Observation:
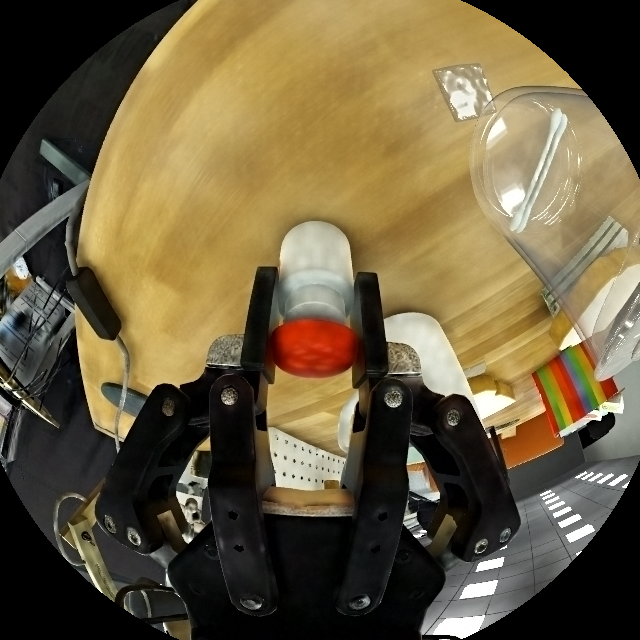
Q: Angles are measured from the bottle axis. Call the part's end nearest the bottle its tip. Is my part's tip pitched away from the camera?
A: No.
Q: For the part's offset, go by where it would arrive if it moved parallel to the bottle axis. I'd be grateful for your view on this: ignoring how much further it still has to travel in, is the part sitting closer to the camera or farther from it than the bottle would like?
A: farther
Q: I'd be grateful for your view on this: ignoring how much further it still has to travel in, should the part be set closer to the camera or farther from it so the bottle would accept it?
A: closer
